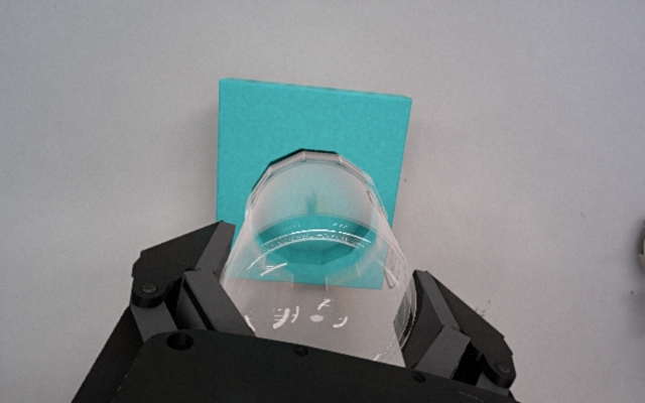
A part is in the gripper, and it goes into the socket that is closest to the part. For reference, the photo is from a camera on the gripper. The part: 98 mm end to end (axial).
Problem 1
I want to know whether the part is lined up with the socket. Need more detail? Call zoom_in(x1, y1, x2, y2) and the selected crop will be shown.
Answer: zoom_in(160, 110, 440, 390)
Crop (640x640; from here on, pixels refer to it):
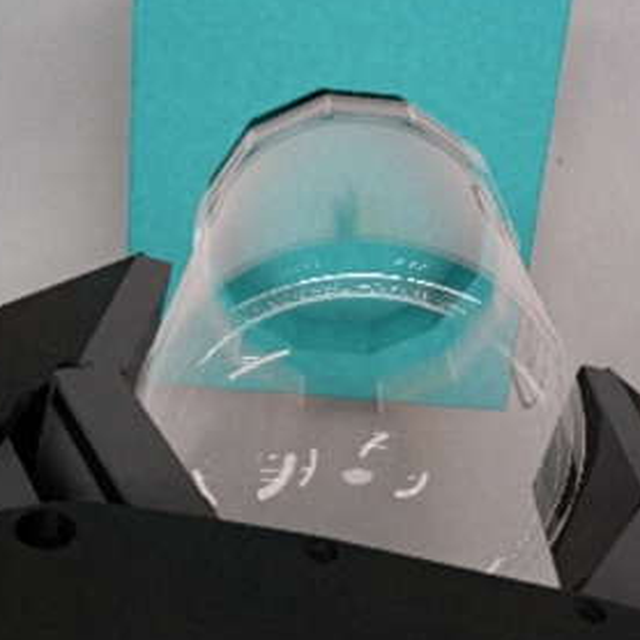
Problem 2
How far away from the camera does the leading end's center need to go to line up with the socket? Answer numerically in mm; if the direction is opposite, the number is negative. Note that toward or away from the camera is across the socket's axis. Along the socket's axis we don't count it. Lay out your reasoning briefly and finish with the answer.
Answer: Leading end at (354, 246), socket at (346, 227)
Gap along the axis ≈ 23.3 mm
Pushed straight in, it lands at (354, 216)
Its miss has a component of 11.9 px toward the camera
Scale that way ≈ 3.5 px/mm
Offset = 11.9 / 3.5 = 3.4 mm
Final answer: 3.4
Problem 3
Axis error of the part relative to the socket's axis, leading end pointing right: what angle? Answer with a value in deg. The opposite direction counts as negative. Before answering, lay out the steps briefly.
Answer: Leading end at (354, 246)
50 mm back along its center line: (355, 333)
If it were straight, that would be at (354, 333)
The difference has a component of 1.9 px right
At about 5.04 px/mm, that's 1.9 / 5.04 = 0.4 mm
Its tail end leans asin(0.4 / 50) = 0° that way
Final answer: 0
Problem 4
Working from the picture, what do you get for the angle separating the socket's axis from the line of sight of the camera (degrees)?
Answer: 19 degrees
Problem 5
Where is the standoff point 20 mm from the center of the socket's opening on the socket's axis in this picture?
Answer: (345, 254)
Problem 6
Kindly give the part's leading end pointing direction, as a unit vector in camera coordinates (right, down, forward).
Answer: [-0.02, -0.31, 0.95]
